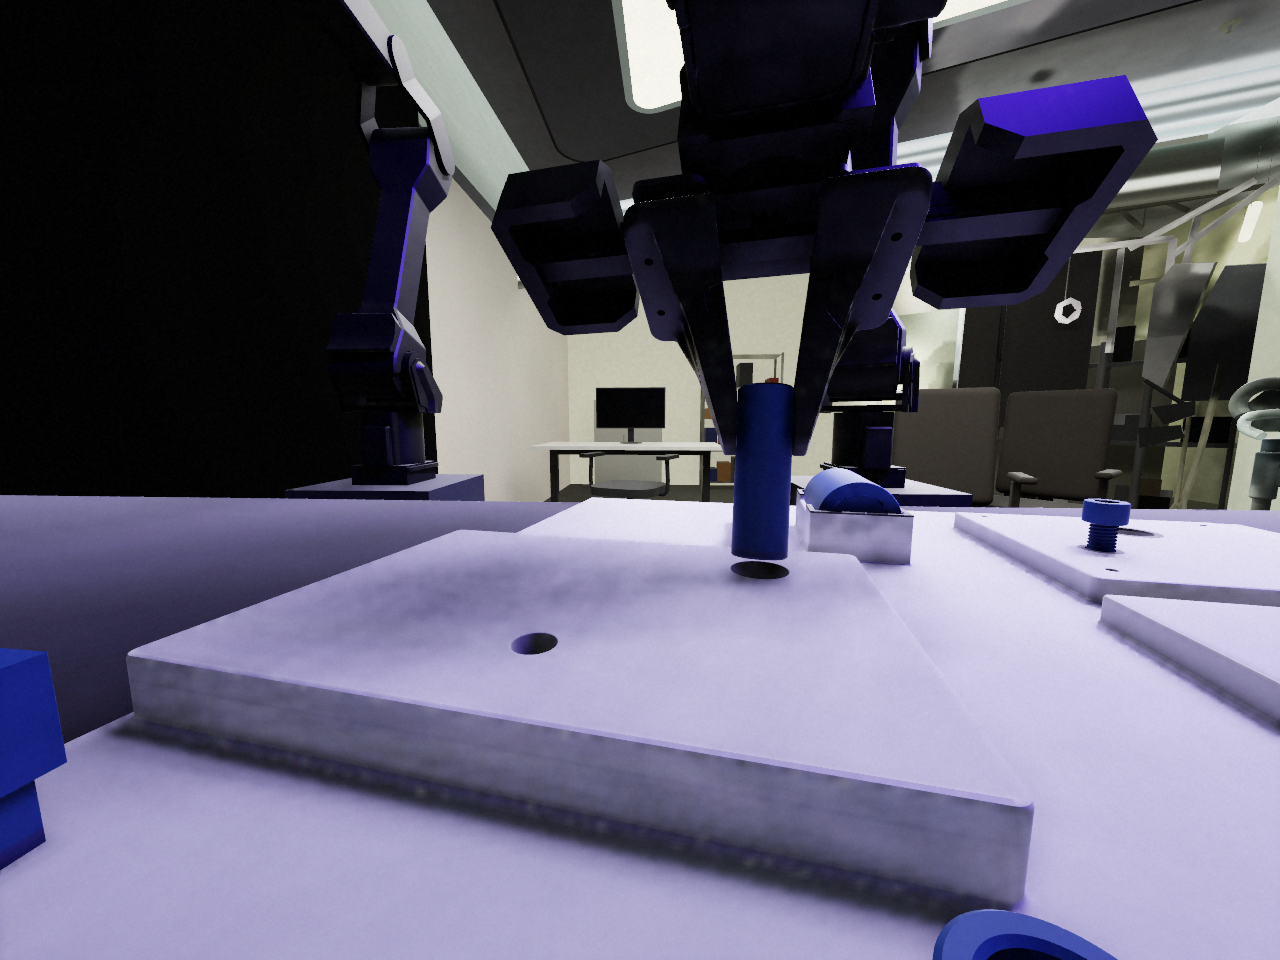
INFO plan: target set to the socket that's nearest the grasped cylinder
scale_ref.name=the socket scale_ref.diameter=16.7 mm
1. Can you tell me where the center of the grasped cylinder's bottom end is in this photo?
[758, 556]
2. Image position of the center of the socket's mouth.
[759, 569]
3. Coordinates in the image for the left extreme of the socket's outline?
[730, 567]
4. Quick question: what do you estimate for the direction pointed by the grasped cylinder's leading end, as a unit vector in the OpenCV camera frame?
[-0.04, 1.00, -0.01]
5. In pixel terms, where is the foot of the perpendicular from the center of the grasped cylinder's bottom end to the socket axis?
[759, 554]
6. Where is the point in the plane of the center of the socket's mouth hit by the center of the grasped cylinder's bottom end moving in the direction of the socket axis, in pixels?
[758, 570]
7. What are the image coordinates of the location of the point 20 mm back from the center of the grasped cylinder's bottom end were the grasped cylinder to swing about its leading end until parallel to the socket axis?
[761, 488]
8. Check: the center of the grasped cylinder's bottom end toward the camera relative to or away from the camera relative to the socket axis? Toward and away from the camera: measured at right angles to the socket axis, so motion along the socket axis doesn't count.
toward
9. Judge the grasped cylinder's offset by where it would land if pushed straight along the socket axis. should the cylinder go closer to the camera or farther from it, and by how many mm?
farther from the camera, 1.5 mm
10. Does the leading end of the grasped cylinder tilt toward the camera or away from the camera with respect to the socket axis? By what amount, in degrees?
8 degrees toward
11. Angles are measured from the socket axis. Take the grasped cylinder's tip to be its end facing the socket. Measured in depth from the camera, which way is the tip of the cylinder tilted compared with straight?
Toward the camera
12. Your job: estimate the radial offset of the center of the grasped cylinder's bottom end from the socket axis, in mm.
1.5
